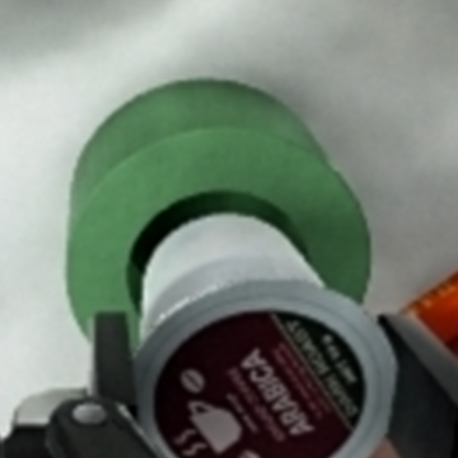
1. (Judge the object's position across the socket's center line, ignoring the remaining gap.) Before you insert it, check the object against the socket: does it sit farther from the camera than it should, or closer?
Closer

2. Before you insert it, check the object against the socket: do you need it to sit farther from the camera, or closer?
Farther

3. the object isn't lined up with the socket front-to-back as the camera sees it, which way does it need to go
back, away from the camera
